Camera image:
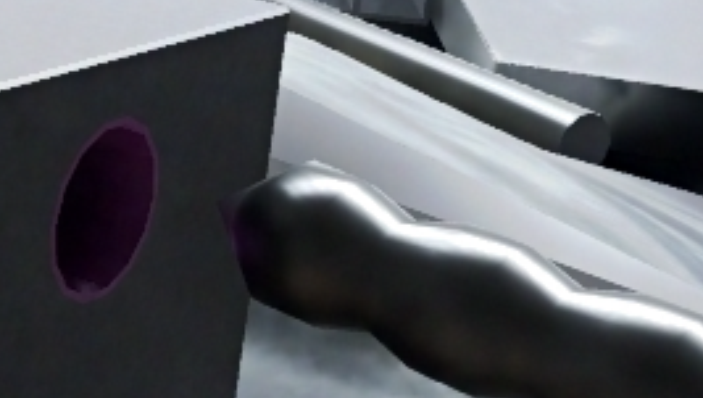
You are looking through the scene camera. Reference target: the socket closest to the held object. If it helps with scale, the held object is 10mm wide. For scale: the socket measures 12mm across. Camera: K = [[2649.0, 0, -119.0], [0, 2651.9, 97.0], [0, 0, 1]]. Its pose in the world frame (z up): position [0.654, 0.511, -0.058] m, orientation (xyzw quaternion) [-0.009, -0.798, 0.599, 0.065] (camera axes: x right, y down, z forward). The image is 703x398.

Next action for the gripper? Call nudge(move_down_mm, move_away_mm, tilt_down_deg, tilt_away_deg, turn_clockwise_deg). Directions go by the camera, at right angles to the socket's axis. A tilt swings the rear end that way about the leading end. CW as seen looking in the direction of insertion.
nudge(2.7, -1.2, -5, 3, 0)

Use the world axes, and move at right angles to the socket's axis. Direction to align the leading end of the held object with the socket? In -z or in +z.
-z

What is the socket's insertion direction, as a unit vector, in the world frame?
[0.72, -0.69, 0.00]

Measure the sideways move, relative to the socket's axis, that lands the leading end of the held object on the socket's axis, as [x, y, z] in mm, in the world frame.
[1.4, 1.5, -2.1]
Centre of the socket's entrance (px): (106, 210)
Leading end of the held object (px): (216, 202)
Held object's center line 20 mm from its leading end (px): (475, 311)
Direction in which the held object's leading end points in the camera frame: [-0.72, -0.31, 0.62]

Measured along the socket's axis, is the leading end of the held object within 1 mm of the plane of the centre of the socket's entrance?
No
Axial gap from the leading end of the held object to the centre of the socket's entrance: 7.1 mm
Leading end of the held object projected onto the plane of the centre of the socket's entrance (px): (126, 174)
